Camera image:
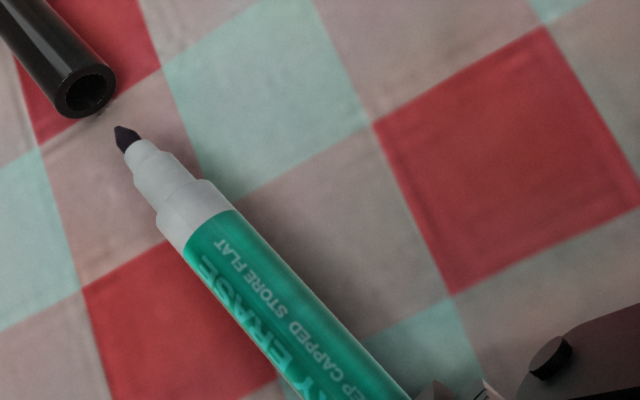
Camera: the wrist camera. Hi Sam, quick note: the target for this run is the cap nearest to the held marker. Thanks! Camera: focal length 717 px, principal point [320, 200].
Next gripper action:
Shift the held marker 5.4 mm away from the viewer. Then slide it straight in.
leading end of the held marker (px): [116, 127]
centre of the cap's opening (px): [87, 92]
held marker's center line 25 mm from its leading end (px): [181, 200]
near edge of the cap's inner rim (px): [76, 80]
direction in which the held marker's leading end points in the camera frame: [-0.65, -0.66, 0.38]
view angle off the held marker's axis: 53.1 deg
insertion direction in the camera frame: [-0.64, -0.66, 0.39]
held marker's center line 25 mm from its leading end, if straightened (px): [179, 201]
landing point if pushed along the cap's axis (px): [76, 81]
